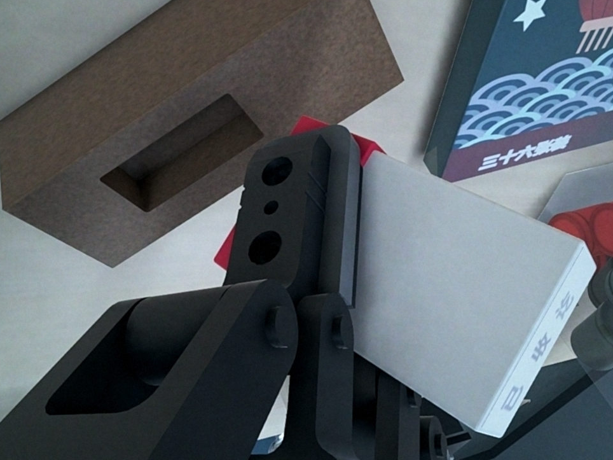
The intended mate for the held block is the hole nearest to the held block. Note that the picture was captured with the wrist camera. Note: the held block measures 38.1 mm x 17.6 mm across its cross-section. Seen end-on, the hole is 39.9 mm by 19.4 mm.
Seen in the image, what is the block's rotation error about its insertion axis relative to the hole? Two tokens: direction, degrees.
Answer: anticlockwise 8
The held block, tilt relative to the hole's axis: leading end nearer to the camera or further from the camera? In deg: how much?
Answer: 14° further
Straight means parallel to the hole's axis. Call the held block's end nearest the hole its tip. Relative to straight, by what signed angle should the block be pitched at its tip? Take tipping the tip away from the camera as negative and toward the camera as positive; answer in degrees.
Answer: +14°
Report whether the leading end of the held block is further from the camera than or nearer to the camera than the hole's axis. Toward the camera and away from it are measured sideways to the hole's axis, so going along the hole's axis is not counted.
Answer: Nearer
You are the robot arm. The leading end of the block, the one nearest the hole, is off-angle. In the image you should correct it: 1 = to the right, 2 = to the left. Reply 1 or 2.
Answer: 1
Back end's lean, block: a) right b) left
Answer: a
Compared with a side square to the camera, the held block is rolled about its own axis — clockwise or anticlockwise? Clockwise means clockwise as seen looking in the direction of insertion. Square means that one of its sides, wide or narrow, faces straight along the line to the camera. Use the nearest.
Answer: Clockwise
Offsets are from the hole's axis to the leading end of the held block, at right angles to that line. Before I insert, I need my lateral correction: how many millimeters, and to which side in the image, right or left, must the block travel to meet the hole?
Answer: 17.5 mm, left
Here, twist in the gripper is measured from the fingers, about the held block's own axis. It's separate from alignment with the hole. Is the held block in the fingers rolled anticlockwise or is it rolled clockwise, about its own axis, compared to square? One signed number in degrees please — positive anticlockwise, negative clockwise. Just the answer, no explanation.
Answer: 9
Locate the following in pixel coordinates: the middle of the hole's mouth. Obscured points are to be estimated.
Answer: (184, 156)
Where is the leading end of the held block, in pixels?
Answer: (280, 202)
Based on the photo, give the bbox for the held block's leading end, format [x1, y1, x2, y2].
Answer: [211, 113, 341, 284]
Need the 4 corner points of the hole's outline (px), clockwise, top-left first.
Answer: (97, 179), (228, 92), (265, 136), (146, 213)
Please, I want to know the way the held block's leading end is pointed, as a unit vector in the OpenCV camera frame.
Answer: [-0.68, -0.36, 0.64]
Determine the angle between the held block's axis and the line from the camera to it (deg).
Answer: 46
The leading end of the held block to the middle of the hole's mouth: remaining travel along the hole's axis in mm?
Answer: 28.3 mm
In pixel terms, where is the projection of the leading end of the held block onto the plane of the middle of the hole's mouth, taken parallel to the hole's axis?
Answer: (244, 124)
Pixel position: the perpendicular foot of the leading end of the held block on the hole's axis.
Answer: (212, 238)
